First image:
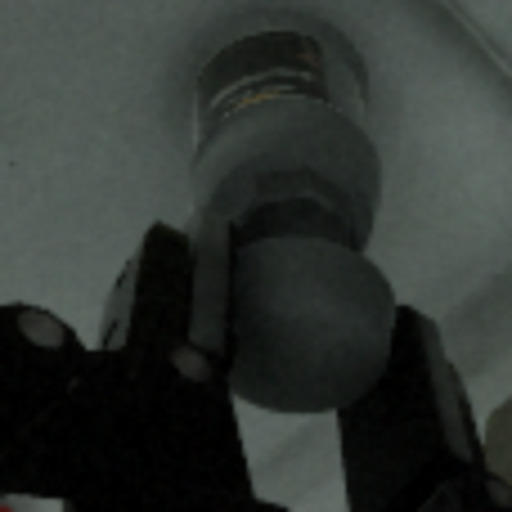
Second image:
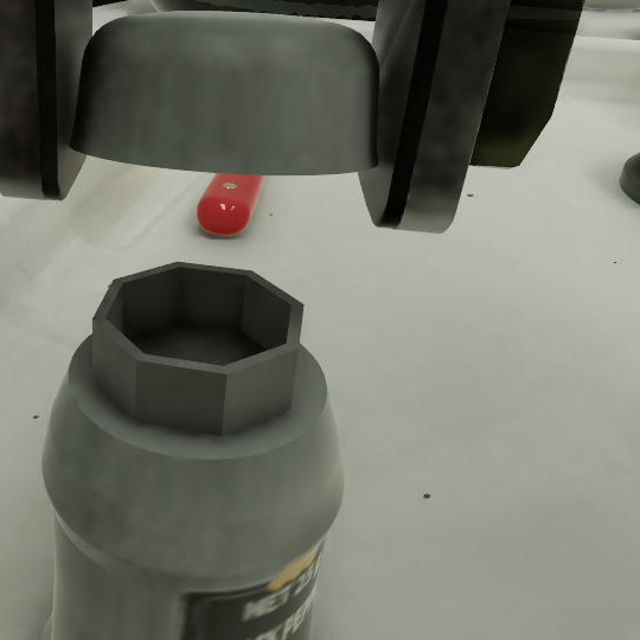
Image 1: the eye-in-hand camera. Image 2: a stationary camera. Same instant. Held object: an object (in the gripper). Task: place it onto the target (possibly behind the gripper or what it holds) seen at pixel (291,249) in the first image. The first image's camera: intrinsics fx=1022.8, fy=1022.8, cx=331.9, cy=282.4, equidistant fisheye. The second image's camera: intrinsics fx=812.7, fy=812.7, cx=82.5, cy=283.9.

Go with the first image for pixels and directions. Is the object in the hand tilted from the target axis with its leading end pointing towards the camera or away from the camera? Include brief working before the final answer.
If it were straight, the object would be seen about 36° from end-on
It's seen about 46° from end-on
Its tail end leans 46 - 36 = 10° away from the camera, so its leading end points towards the camera
Answer: towards
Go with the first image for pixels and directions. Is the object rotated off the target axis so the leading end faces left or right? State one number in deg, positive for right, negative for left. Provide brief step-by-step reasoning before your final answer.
Leading end at (299, 308)
10 mm back along its center line: (294, 355)
If it were straight, that would be at (303, 346)
The difference has a component of 9.6 px left
At about 6.55 px/mm, that's 9.6 / 6.55 = 1.5 mm
Its tail end leans asin(1.5 / 10) = 9° that way, so its leading end points right
Answer: 9
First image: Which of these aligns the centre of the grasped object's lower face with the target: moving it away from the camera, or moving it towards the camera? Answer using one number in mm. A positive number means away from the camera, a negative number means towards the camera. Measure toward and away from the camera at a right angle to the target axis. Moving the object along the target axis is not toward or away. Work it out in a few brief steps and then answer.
The first image: leading end at (299, 308), target at (291, 249)
The second image: leading end at (219, 150), target at (199, 311)
Let g be the gap along the axis, d the offset away from the first image's camera, and s the offset to the right in the first image
s ≈ 0.1 mm
In the first image it looks 9.5 mm out along the axis: 0.54 g + 0.84 d = 9.5
In the second image it looks 16.7 mm out along the axis: 0.86 g + 0.42 d - 0.31 s = 16.7
Solving: g = 20.3 mm, d = -1.7 mm
Answer: 1.7
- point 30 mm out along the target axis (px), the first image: (303, 354)
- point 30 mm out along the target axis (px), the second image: (216, 52)
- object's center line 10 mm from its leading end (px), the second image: (228, 48)
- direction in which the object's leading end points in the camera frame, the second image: [-0.04, 0.96, 0.29]
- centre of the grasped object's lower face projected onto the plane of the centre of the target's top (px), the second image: (207, 318)
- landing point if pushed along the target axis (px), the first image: (291, 241)
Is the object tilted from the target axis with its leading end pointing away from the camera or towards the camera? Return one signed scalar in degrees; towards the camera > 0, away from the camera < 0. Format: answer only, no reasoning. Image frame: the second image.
13
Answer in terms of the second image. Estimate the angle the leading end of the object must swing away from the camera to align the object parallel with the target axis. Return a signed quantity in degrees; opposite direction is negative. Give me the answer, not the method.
13
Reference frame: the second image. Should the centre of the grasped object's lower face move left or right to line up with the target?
left
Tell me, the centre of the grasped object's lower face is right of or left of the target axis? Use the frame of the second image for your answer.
right
